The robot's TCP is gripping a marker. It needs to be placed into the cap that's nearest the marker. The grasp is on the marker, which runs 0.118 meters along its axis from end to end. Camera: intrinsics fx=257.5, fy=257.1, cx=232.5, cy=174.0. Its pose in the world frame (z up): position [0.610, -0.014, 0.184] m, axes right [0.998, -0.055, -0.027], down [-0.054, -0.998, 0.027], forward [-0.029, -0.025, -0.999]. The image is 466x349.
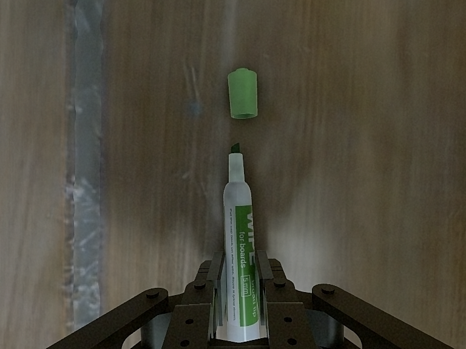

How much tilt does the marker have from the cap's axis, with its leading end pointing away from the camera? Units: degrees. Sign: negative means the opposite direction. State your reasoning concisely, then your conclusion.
If it were straight, the marker would be seen about 84° from end-on
It's seen about 80° from end-on
Its tail end leans 84 - 80 = 4° towards the camera, so its leading end points away from the camera
So: 4
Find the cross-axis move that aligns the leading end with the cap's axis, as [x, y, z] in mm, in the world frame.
[5.4, 0.0, -2.3]
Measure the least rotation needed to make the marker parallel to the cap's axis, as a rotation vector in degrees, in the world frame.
[5, 0, 1]
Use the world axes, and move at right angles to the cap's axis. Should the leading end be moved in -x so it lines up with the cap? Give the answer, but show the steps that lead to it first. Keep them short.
Move right ≈ 5.4 mm, along [1.00, 0.00, 0.01]
Move away from the camera ≈ 2.4 mm, along [0.01, 0.00, -1.00]
x: 5.4 × 1.0 + 2.4 × 0.01 = 5.4 mm
So: No
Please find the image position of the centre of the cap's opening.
[244, 116]
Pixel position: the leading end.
[236, 142]
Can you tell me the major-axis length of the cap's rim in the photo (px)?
23
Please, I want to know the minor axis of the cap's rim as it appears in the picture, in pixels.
5
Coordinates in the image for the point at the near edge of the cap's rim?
[244, 113]
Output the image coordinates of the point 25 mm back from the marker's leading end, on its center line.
[238, 185]
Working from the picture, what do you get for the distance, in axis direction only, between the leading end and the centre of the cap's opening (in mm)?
15.8
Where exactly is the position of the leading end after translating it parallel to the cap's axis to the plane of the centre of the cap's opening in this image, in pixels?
[235, 115]
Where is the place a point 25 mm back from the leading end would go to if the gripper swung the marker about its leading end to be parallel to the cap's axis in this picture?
[238, 185]
